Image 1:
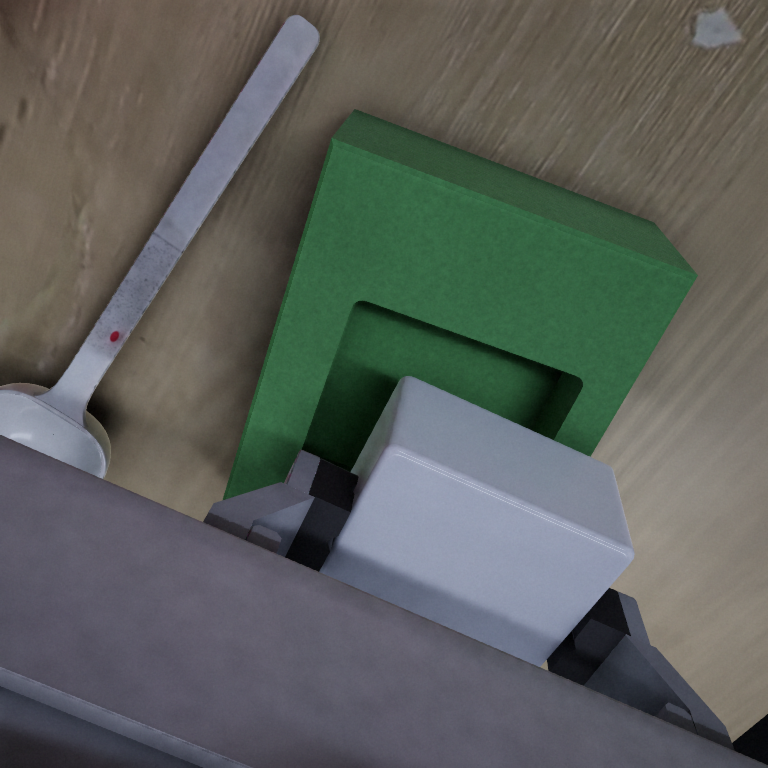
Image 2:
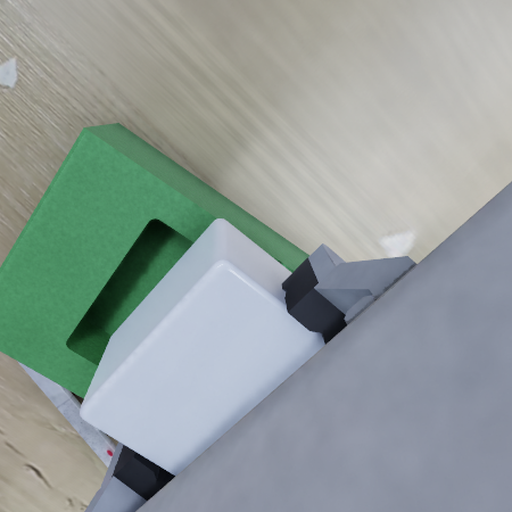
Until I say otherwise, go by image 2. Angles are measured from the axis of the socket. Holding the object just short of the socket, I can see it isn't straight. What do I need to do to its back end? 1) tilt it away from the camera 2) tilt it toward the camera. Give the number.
2
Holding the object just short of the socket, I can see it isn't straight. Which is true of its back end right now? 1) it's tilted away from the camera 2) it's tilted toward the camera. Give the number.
1
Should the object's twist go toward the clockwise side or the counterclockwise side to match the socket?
counterclockwise
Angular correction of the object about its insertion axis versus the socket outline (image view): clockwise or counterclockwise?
counterclockwise
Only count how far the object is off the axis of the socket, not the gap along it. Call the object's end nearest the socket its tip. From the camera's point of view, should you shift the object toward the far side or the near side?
The far side
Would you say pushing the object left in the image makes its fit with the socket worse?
No
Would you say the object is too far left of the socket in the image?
No
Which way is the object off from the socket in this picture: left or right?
right
